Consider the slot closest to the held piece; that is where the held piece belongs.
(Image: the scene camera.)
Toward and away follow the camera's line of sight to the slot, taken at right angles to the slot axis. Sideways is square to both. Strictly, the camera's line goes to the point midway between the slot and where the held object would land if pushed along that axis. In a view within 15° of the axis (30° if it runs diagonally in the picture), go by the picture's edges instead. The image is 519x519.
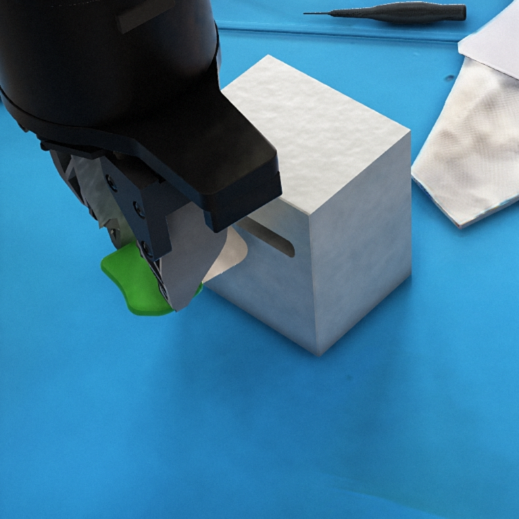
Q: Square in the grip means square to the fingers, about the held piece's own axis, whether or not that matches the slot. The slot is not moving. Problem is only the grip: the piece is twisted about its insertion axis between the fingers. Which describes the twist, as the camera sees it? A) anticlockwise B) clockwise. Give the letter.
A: B
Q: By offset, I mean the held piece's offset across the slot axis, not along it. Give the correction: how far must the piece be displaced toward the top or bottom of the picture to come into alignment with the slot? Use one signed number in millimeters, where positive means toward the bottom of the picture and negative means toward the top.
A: +7.2 mm
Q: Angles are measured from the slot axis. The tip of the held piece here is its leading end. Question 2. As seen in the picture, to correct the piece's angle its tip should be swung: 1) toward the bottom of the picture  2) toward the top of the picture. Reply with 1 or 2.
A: 2
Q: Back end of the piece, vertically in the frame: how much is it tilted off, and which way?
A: 8°, up
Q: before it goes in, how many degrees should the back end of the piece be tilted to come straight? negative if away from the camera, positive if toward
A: +6°
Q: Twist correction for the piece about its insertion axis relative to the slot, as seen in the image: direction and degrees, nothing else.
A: counterclockwise 16°
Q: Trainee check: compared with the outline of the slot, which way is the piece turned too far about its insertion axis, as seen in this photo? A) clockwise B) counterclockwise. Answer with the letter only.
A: A
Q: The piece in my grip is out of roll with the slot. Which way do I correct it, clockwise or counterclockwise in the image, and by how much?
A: Counterclockwise, by 16°.
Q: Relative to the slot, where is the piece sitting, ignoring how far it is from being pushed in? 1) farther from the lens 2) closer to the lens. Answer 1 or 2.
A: 1
